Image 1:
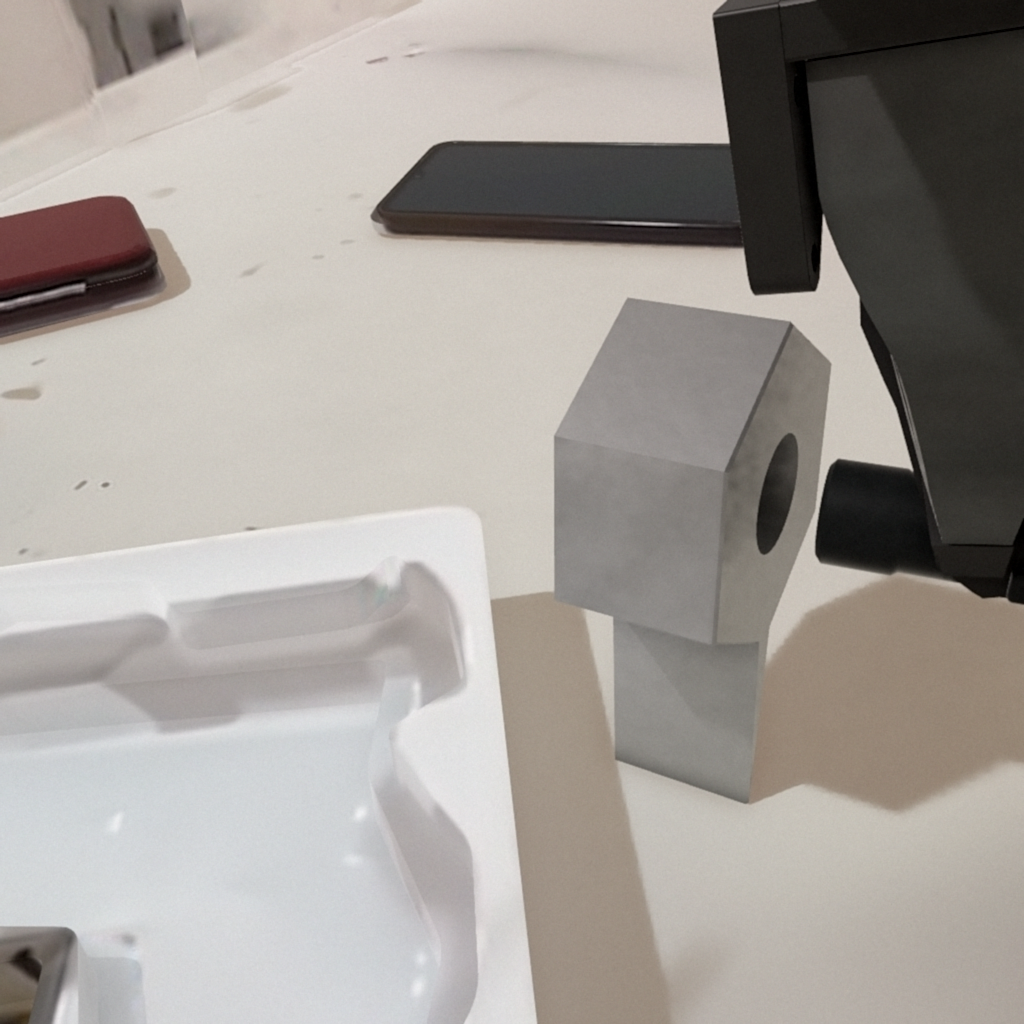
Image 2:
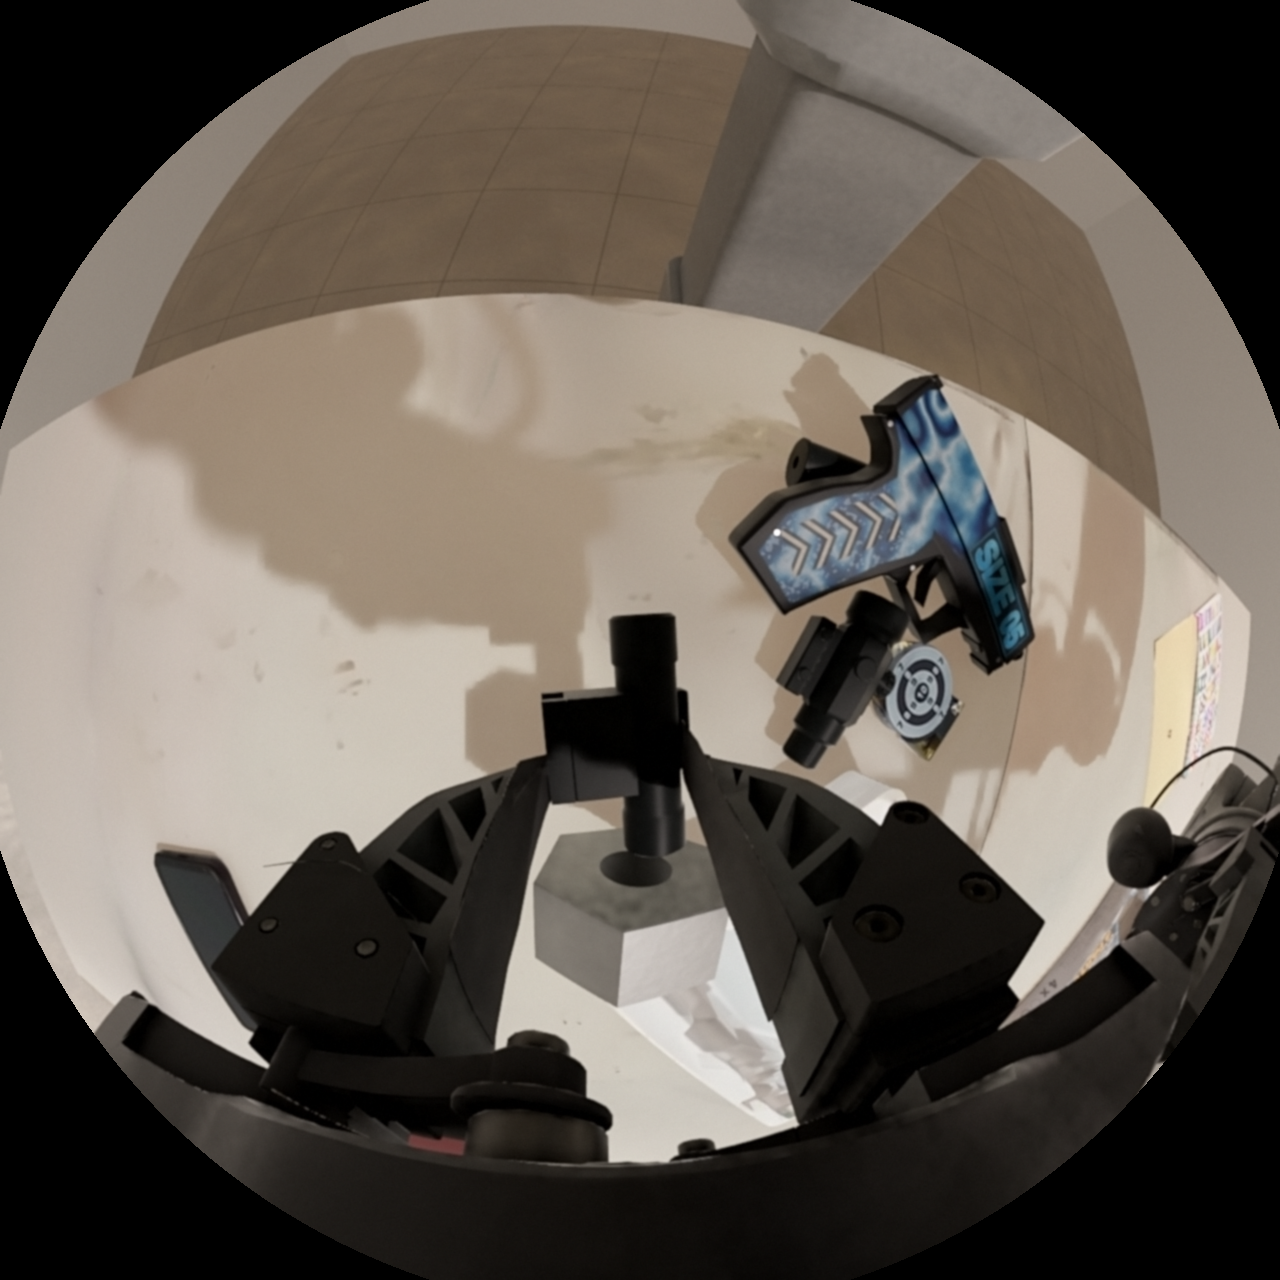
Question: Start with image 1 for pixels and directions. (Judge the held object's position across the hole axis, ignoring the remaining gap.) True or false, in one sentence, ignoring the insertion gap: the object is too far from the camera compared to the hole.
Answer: False, it is not too far from the camera.
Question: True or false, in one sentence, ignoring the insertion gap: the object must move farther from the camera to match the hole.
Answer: True, it must move farther from the camera.
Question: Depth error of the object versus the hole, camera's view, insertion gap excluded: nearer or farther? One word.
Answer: nearer
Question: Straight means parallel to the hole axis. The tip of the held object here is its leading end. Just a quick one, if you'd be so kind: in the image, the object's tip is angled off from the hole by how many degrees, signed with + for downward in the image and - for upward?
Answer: +3°
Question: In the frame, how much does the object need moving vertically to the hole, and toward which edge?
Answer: 1 mm, toward the top edge
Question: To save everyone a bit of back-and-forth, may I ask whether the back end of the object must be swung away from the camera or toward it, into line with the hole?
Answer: Toward
